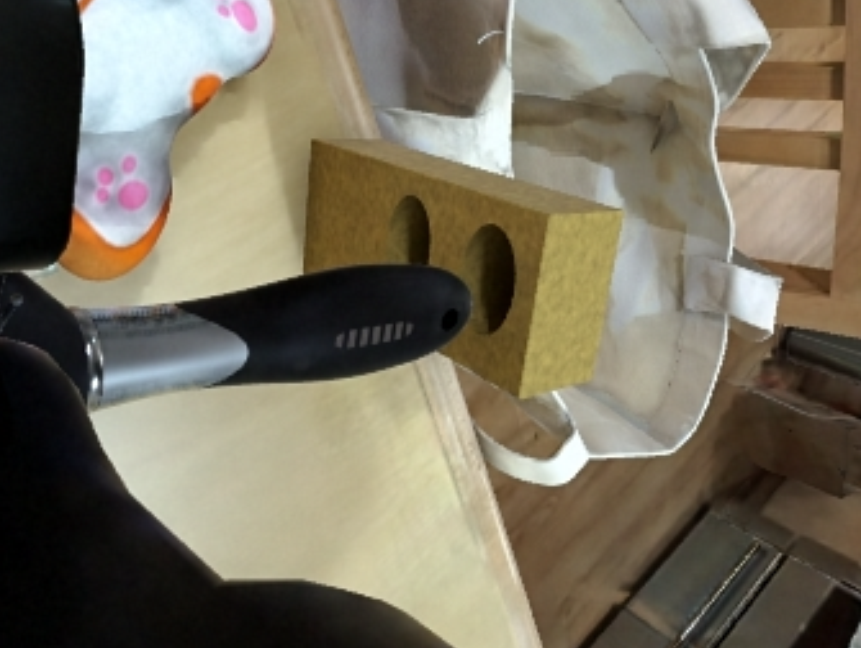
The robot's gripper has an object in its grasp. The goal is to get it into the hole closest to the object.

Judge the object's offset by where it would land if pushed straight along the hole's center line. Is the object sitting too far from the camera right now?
Yes

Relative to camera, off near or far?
Far

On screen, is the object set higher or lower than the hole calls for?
lower

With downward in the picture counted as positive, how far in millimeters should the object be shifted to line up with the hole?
-6.4 mm

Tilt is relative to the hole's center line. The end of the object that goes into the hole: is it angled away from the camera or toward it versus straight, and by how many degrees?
Away from the camera, 2°
